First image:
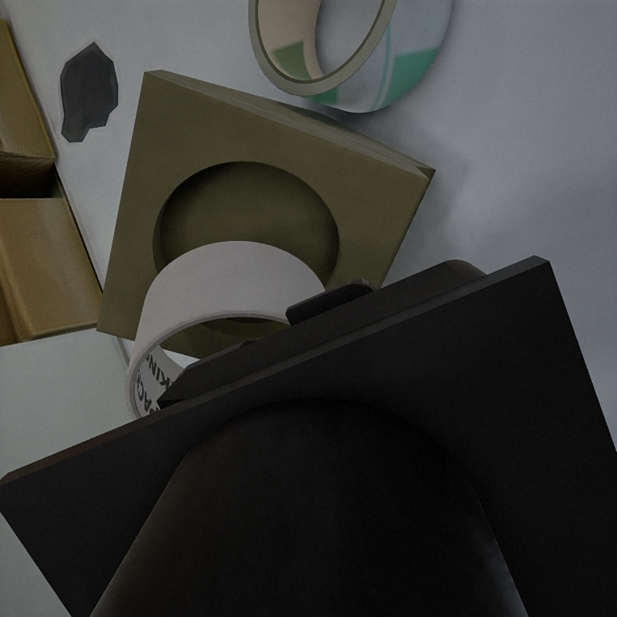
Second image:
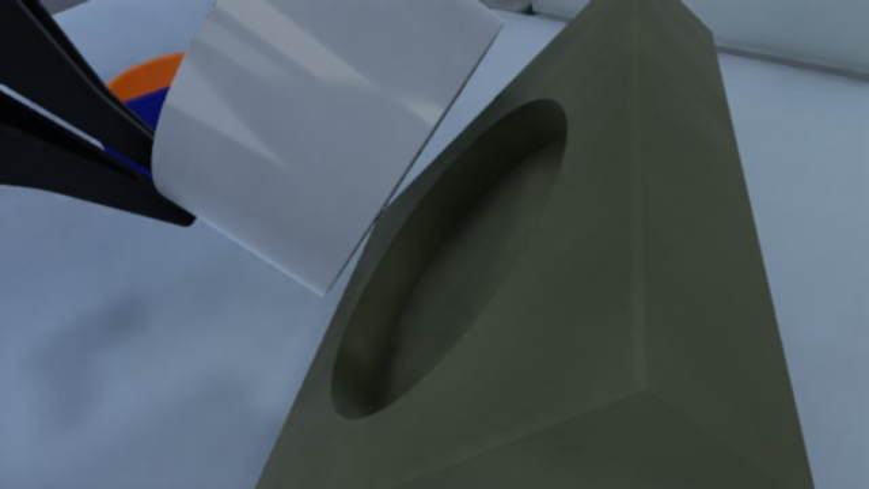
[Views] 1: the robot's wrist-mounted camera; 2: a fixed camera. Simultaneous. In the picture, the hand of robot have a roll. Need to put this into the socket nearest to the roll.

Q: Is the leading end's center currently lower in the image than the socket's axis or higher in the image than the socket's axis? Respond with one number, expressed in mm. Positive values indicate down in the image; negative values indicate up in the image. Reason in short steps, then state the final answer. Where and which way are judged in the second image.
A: Leading end at (413, 163), socket at (435, 249)
Gap along the axis ≈ 11.5 mm
Pushed straight in, it lands at (447, 188)
Its miss has a component of 56.2 px up in the image
Scale that way ≈ 4.02 px/mm
Offset = 56.2 / 4.02 = 14.0 mm
=> -14.0
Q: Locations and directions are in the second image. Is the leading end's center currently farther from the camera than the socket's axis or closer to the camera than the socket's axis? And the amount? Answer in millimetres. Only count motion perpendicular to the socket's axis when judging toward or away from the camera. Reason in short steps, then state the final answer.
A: The second image: leading end at (413, 163), socket at (435, 249)
The first image: leading end at (239, 321), socket at (248, 257)
Let g be the gap along the axis, d the offset away from the second image's camera, and s the offset downward in the second image
s ≈ -14.0 mm
In the second image it looks 17.4 mm out along the axis: 0.96 g + 0.29 d + 0.02 s = 17.4
In the first image it looks 29.2 mm out along the axis: 0.38 g + 0.75 d - 0.54 s = 29.2
Solving: g = 11.5 mm, d = 23.1 mm
=> 23.1 mm farther
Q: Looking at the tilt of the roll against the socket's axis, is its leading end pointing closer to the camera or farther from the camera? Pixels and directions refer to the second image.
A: Closer
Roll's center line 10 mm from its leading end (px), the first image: (239, 335)
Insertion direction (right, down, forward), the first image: [-0.03, -0.47, 0.88]
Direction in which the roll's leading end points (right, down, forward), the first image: [-0.13, -0.60, 0.79]
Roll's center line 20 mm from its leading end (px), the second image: (348, 120)
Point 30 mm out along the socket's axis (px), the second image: (325, 173)
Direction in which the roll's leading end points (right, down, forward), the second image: [0.83, 0.55, 0.10]
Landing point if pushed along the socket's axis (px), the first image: (241, 309)
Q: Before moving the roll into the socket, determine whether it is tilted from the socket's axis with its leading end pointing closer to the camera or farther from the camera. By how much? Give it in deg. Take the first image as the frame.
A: 7° closer
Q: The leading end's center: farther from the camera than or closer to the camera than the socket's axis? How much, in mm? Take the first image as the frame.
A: 26.8 mm farther
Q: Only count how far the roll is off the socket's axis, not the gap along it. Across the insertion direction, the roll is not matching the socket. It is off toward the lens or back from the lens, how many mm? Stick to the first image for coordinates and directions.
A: Back from the lens, 26.8 mm.
